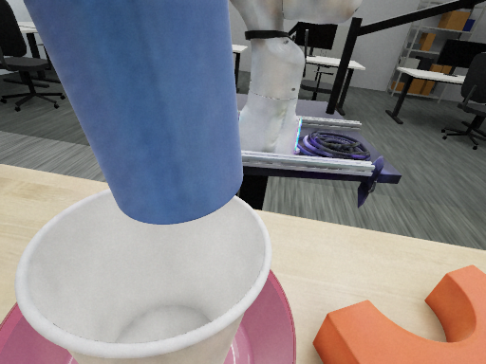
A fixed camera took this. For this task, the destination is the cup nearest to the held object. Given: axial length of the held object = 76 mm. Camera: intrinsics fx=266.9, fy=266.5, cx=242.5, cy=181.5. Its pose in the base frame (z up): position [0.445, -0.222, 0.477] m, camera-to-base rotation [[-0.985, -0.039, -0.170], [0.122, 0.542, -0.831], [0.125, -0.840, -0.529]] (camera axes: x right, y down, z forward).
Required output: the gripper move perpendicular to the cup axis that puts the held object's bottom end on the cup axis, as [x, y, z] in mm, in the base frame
[7.4, 2.6, 0.0]

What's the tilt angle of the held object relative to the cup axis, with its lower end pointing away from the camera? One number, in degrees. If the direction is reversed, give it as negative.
+2

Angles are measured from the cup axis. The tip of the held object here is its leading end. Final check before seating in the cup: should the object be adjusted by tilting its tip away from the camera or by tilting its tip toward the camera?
It should be adjusted by tilting its tip 2° toward the camera.

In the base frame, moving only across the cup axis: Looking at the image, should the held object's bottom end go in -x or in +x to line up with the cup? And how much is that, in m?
0.007 m +x

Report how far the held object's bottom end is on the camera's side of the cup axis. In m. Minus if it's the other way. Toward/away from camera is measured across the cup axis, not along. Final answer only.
-0.002

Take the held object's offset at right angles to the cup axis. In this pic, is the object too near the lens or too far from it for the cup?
Too far

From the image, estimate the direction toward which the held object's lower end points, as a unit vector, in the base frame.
[-0.19, -0.06, -0.98]

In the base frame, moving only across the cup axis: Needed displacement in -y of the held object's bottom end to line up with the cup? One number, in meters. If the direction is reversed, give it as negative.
-0.003

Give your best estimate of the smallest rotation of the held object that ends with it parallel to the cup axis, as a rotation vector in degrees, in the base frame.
[3, -11, 0]
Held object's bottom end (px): [181, 181]
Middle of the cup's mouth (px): [159, 236]
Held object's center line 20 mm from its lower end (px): [168, 124]
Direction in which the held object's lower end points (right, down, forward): [0.05, 0.80, 0.60]
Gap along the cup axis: 0.022 m
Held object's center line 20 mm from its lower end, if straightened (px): [182, 122]
